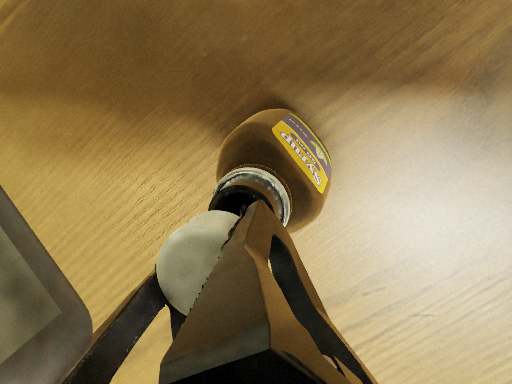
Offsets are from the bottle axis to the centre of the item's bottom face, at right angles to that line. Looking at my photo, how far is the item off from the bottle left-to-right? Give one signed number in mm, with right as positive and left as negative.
-1 mm

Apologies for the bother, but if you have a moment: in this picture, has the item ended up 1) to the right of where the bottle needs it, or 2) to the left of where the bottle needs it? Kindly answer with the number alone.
2

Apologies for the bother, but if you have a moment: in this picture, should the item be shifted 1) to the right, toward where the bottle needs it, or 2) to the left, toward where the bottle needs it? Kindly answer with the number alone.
1

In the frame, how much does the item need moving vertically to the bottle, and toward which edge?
5 mm, toward the top edge

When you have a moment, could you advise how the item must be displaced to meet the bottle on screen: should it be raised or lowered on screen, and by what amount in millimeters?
Raised, 5 mm

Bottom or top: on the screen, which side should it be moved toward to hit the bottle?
top

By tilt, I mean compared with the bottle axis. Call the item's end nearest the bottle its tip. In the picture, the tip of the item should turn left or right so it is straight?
left

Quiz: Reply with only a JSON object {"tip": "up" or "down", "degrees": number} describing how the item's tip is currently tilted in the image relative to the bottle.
{"tip": "down", "degrees": 4}

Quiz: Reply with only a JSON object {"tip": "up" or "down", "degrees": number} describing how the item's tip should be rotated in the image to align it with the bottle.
{"tip": "up", "degrees": 4}

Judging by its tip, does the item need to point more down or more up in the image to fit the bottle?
up
